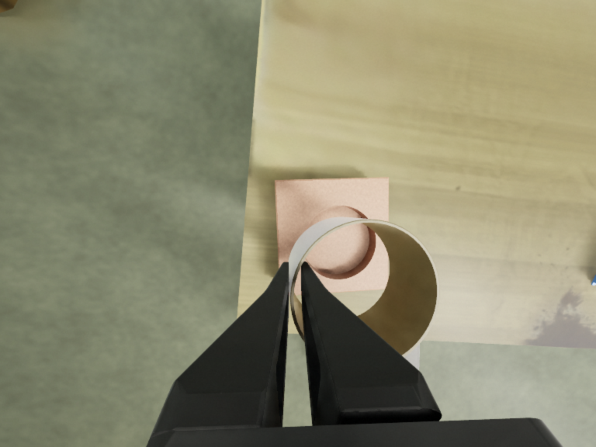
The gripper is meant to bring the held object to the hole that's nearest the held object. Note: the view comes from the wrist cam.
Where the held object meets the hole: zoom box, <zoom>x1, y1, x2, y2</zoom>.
<zoom>210, 140, 430, 360</zoom>
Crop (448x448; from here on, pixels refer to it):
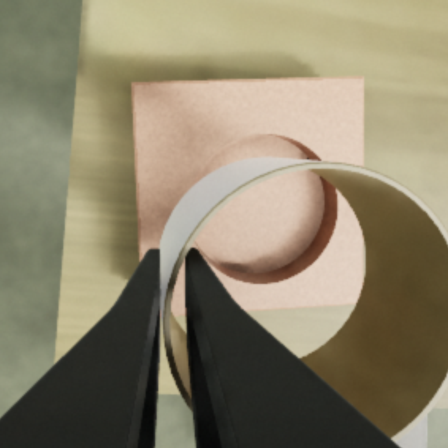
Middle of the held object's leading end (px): (265, 264)
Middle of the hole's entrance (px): (264, 210)
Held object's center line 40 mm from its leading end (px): (308, 306)
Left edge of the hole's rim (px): (188, 211)
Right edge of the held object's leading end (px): (369, 262)
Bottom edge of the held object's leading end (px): (264, 369)
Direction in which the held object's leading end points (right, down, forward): [-0.08, -0.06, 1.00]
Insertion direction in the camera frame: [-0.08, -0.09, 0.99]

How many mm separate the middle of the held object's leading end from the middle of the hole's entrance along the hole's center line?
Hard to tell from this far: probably 47 to 71 mm. A closer look would settle it.
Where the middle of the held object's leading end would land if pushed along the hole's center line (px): (229, 224)
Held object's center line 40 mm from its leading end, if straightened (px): (307, 310)

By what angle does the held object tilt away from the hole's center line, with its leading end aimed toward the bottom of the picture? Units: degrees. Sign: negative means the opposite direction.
2

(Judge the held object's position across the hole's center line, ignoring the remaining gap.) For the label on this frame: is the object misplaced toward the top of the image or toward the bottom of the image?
Bottom

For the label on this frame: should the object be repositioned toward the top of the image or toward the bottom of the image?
Top
